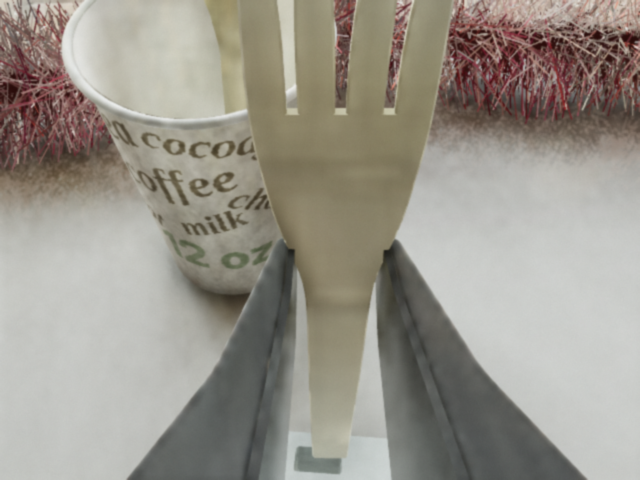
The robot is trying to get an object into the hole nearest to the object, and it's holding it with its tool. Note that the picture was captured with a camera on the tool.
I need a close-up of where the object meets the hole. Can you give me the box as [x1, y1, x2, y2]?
[290, 360, 410, 480]
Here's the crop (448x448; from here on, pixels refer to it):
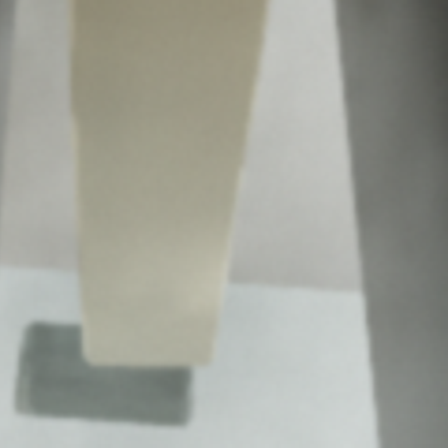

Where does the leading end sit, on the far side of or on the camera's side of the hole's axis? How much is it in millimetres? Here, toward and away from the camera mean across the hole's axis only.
4.5 mm to the camera's side

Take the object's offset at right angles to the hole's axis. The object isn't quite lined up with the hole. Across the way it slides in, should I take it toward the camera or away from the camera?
away

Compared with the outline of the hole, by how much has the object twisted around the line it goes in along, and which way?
Anticlockwise, 4°.

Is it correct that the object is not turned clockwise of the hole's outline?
Yes

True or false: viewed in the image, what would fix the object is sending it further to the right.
False

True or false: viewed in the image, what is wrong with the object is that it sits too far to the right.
True

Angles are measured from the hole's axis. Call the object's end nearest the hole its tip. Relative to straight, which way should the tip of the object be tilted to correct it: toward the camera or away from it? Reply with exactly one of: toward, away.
toward
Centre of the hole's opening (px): [105, 372]
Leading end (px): [149, 345]
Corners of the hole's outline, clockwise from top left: [22, 319], [196, 332], [191, 428], [12, 414]
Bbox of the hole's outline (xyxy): [12, 319, 196, 428]
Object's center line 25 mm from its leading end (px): [154, 228]
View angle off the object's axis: 17°
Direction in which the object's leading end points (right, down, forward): [0.00, 0.58, 0.82]
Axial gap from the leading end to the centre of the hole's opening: 20.3 mm
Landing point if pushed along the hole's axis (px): [145, 429]
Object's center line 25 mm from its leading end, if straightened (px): [154, 216]
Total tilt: 2°
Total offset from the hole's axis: 5.6 mm
